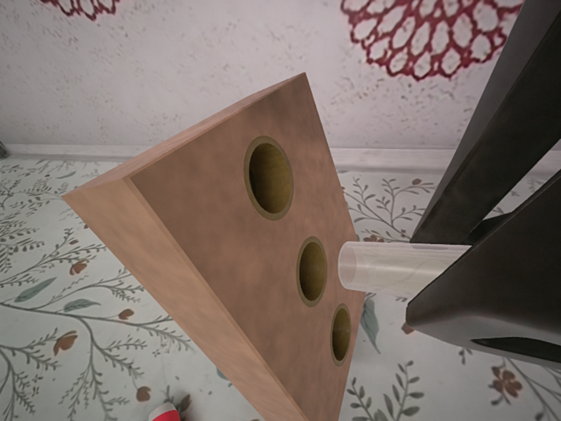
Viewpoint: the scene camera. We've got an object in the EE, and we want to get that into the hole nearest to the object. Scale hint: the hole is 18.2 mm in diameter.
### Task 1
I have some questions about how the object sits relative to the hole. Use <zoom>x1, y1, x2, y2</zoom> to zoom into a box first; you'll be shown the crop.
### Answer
<zoom>260, 130, 510, 380</zoom>
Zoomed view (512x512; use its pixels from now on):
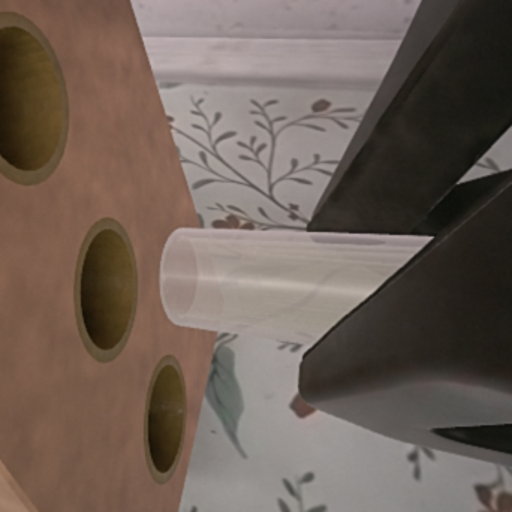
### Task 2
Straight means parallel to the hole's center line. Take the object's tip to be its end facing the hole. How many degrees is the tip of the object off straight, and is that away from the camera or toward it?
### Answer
6°, away from the camera
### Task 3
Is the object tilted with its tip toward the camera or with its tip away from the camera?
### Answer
It's tilted 6° with its tip away from the camera.
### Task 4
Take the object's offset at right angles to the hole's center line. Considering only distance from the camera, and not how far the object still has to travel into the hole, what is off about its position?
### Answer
It is too far from the camera
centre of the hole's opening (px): (109, 288)
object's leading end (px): (181, 275)
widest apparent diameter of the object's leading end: 97 px
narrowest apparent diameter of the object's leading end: 41 px
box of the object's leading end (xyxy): [158, 228, 200, 324]
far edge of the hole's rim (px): (133, 288)
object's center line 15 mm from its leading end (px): (281, 284)
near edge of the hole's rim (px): (80, 287)
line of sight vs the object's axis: 65 degrees
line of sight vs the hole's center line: 63 degrees
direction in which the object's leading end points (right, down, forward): [-0.77, 0.05, 0.63]
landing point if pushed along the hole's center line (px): (130, 273)
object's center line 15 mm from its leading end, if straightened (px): (283, 280)
